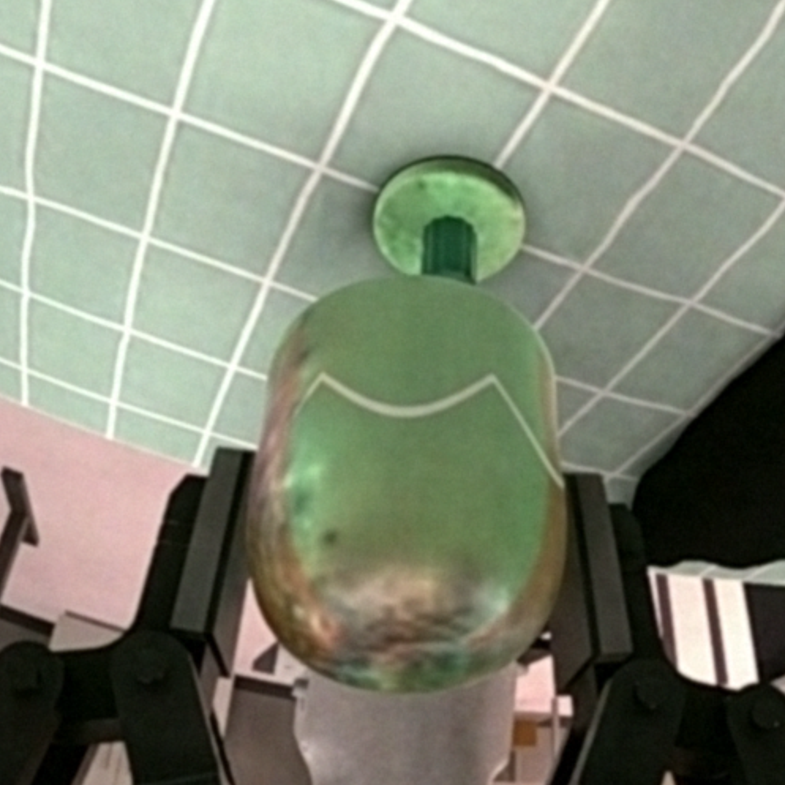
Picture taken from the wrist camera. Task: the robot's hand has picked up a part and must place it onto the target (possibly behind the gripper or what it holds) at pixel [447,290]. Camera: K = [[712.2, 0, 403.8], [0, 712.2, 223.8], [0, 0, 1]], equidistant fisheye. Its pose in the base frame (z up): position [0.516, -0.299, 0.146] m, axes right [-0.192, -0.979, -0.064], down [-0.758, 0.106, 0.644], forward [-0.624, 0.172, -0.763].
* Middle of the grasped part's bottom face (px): (410, 395)
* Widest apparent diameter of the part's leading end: 287 px
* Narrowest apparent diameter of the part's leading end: 218 px
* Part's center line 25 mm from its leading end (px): (408, 482)
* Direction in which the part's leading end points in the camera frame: [0.02, -0.45, 0.89]
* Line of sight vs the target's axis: 45°
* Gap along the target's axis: 27.3 mm
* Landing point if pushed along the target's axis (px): (417, 301)

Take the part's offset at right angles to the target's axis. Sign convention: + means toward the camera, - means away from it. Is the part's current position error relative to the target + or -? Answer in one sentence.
The error is -.

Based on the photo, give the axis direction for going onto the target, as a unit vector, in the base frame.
[0.00, 0.00, -1.00]

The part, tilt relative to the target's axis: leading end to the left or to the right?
Left

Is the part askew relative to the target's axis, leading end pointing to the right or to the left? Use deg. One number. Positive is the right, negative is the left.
-2

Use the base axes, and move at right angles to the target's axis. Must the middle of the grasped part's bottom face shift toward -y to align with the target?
Yes

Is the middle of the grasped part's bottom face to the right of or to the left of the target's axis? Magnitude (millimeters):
6.8 mm left

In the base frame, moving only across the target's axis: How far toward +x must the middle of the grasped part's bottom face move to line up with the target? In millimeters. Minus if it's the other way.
2.9

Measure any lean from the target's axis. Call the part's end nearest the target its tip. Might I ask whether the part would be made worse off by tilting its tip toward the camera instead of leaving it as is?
No

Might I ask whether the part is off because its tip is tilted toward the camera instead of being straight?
No
